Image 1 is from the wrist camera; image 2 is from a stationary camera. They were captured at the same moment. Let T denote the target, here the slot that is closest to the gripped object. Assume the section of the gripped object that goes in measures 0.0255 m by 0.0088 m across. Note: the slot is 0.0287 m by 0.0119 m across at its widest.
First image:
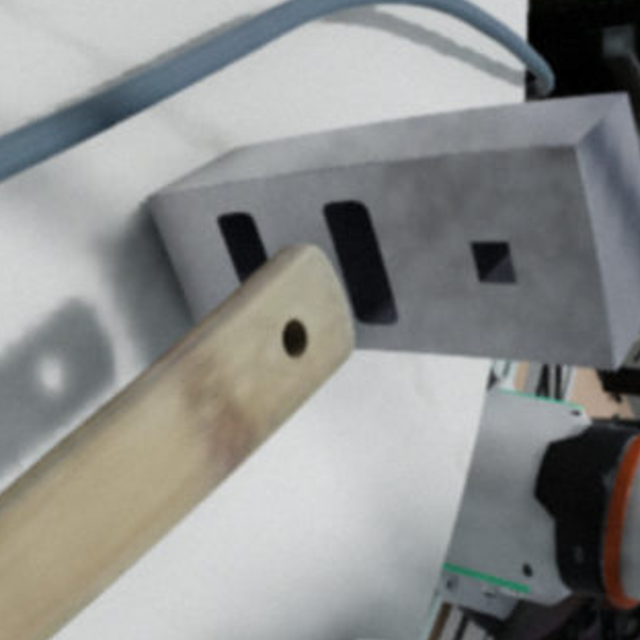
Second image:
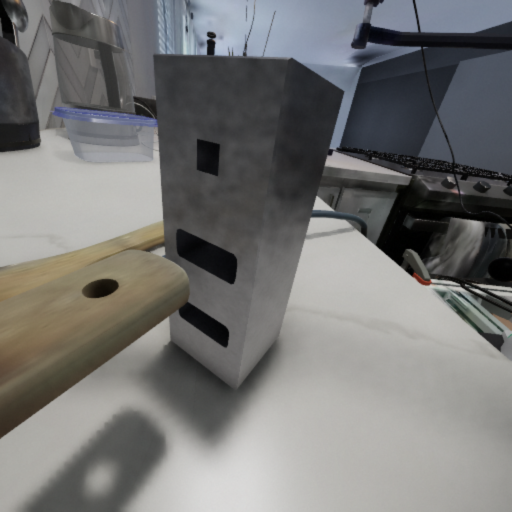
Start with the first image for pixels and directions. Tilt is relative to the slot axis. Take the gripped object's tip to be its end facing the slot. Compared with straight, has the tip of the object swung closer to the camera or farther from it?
closer

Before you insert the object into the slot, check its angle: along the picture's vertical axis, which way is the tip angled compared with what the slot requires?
Up

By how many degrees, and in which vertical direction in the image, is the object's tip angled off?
3.5° up

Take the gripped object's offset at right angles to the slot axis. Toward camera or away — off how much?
1.6 mm toward the camera.

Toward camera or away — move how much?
1.6 mm away from the camera.

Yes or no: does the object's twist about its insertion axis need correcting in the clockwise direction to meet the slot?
Yes

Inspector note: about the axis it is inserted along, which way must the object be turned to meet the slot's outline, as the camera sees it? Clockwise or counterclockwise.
clockwise
